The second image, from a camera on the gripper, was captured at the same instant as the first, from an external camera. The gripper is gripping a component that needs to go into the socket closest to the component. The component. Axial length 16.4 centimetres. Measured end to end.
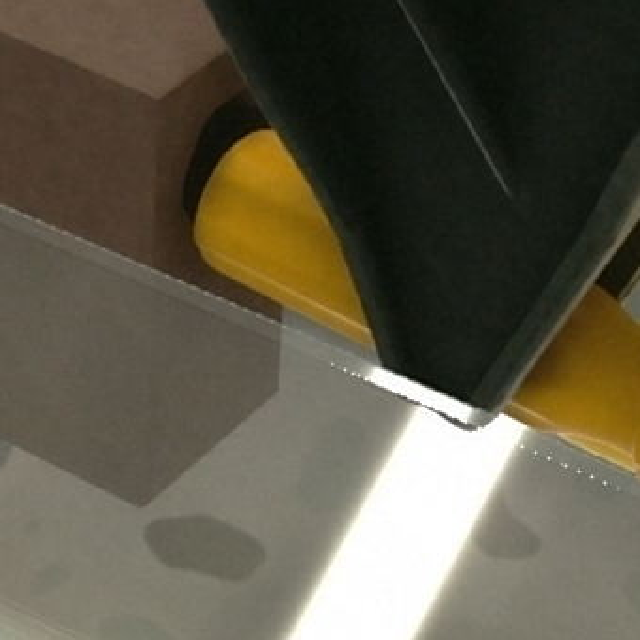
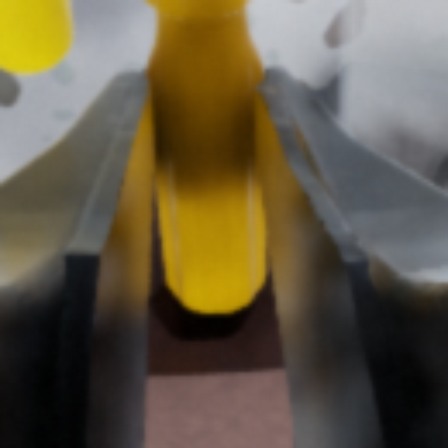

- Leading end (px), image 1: (229,192)
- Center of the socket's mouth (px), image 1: (228,159)
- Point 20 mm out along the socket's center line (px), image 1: (367,219)
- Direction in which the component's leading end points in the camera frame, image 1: [-0.82, -0.40, 0.41]
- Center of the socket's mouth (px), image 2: (203,301)
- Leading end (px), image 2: (216,283)
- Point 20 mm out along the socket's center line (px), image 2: (197,227)
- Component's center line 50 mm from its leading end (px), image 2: (203,54)
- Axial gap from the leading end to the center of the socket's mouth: 2.1 mm
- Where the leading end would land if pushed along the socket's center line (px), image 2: (216,290)
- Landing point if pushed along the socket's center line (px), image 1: (215,185)
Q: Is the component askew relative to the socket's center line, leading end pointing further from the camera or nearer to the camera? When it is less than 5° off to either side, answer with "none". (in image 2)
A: none
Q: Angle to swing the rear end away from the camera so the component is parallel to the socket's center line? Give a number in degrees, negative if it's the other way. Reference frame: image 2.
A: -3
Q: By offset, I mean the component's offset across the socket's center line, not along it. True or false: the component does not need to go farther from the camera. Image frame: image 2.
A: True
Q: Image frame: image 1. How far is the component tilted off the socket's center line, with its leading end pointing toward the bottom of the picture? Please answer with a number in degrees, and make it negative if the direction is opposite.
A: -2
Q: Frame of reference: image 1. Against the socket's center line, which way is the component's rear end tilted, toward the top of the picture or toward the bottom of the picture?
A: Down
